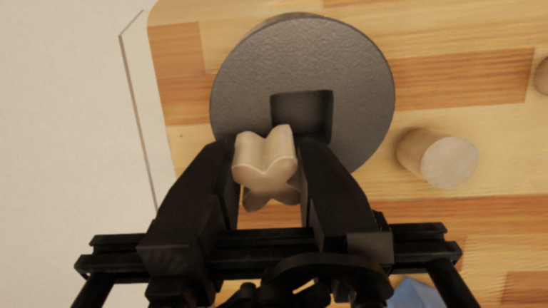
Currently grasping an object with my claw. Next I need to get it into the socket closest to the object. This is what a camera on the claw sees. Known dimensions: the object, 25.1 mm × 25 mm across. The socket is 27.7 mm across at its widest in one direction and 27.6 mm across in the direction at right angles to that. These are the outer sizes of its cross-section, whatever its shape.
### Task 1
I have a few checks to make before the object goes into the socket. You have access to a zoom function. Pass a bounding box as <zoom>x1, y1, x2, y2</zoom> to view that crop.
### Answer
<zoom>160, 40, 370, 250</zoom>
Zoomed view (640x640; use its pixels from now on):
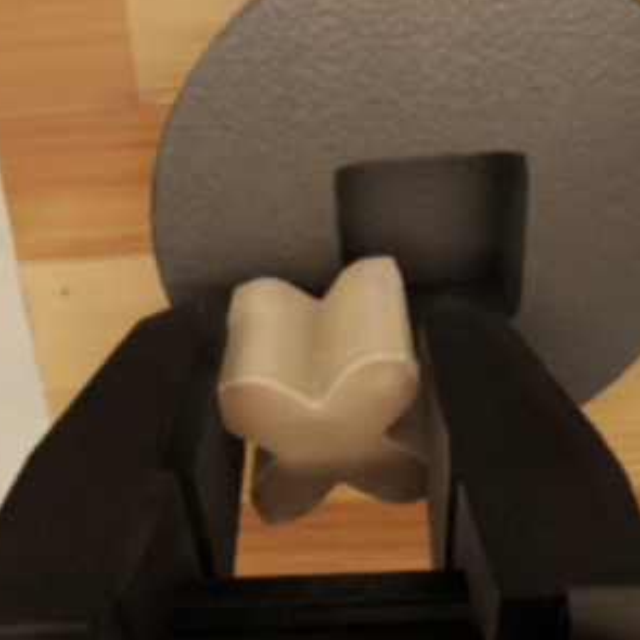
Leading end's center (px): (330,335)
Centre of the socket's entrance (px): (431,247)
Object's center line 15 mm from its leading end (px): (329,395)
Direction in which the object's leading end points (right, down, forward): [-0.01, -0.56, 0.83]
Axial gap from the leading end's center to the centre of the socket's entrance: 2.1 mm
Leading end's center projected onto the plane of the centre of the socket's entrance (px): (330,328)
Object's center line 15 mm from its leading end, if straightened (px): (330,392)

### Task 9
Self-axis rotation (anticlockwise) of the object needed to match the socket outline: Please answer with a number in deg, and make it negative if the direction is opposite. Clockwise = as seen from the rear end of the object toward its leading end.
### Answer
-8

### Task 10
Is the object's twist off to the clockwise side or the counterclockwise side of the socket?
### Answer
counterclockwise

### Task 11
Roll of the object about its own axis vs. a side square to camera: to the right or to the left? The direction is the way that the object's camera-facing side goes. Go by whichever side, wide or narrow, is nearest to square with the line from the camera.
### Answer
Left

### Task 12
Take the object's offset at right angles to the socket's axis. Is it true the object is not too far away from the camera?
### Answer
No
